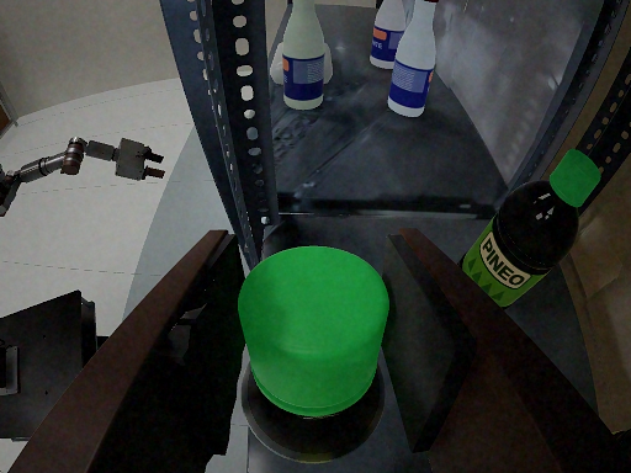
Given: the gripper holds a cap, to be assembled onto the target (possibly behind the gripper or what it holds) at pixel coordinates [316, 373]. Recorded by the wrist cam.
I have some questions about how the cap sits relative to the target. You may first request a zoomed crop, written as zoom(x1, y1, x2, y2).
zoom(190, 253, 410, 473)
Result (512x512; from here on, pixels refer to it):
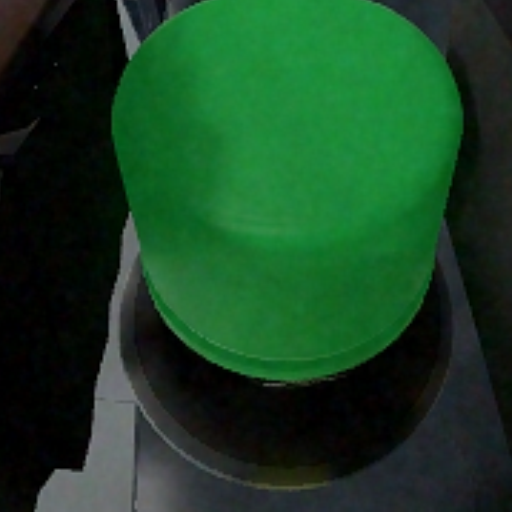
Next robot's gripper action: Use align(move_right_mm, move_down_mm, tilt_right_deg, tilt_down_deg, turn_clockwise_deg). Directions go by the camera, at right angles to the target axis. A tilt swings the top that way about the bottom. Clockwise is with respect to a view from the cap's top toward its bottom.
align(0.8, 2.3, 1, 19, 0)
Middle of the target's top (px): [294, 280]
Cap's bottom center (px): [288, 249]
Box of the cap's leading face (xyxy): [146, 141, 430, 381]
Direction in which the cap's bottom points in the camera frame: [0.00, 0.81, 0.59]
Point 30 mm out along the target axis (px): [304, 216]
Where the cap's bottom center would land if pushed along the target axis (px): [287, 261]
